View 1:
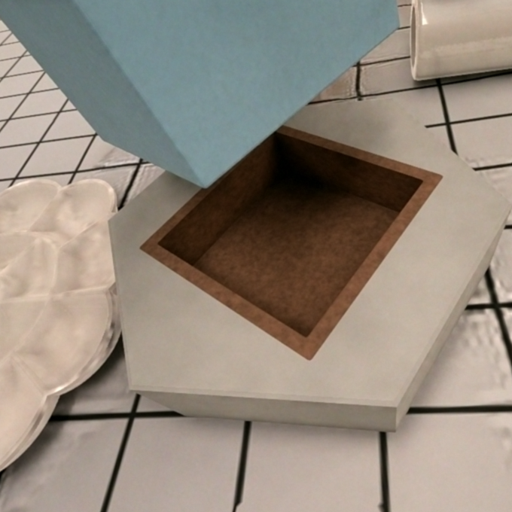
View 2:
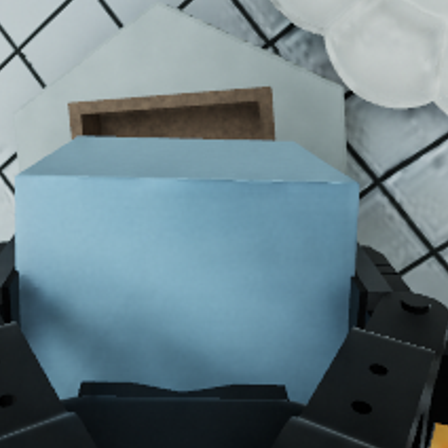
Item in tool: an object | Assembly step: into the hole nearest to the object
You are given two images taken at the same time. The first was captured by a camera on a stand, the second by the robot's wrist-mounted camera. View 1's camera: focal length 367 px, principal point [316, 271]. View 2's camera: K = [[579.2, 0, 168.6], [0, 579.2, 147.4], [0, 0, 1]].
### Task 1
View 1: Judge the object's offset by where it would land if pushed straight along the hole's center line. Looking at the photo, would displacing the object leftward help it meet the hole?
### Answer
No

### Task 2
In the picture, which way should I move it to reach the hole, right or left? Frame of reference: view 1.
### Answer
right

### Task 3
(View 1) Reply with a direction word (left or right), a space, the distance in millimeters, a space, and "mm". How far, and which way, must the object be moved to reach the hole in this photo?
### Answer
right 2.3 mm

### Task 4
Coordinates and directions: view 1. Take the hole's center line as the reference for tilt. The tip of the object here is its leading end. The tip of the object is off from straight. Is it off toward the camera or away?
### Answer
toward

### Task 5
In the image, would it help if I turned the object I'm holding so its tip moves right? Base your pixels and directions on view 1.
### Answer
No

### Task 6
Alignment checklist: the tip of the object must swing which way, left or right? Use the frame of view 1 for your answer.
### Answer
left

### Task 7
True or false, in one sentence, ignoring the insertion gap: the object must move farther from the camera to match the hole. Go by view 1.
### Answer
False, it must not move farther from the camera.

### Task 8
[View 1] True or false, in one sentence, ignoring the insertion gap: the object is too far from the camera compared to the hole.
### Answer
True, it is too far from the camera.
